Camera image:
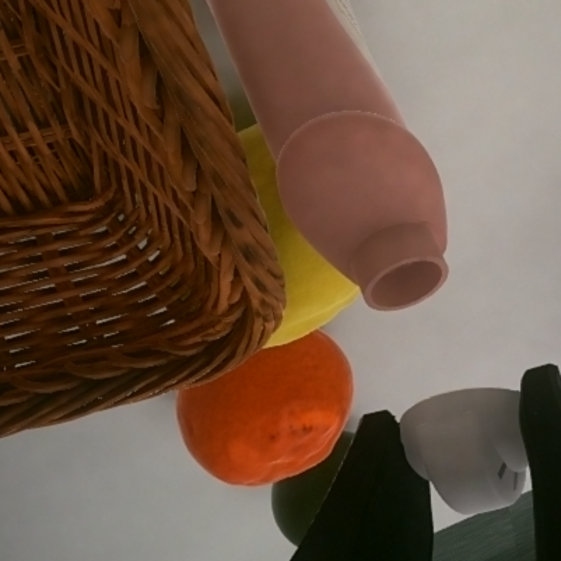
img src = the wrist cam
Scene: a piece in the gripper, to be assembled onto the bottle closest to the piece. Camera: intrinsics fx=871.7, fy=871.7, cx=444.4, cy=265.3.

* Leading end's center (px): (469, 413)
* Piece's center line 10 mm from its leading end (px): (475, 461)
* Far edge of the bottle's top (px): (416, 304)
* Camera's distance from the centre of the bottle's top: 18.4 cm
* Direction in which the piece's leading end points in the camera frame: [-0.10, -0.85, 0.52]
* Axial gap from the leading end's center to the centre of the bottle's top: 29 mm
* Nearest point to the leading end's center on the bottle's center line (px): (458, 401)
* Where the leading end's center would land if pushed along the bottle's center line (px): (418, 299)
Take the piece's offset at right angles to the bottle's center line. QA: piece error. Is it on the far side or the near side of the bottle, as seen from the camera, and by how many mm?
Far side, 8 mm
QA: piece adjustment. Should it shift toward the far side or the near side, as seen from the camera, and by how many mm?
Near side, 8 mm
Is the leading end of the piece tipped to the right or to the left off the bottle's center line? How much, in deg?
16 deg right
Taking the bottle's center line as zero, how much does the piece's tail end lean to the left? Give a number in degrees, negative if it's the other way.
16
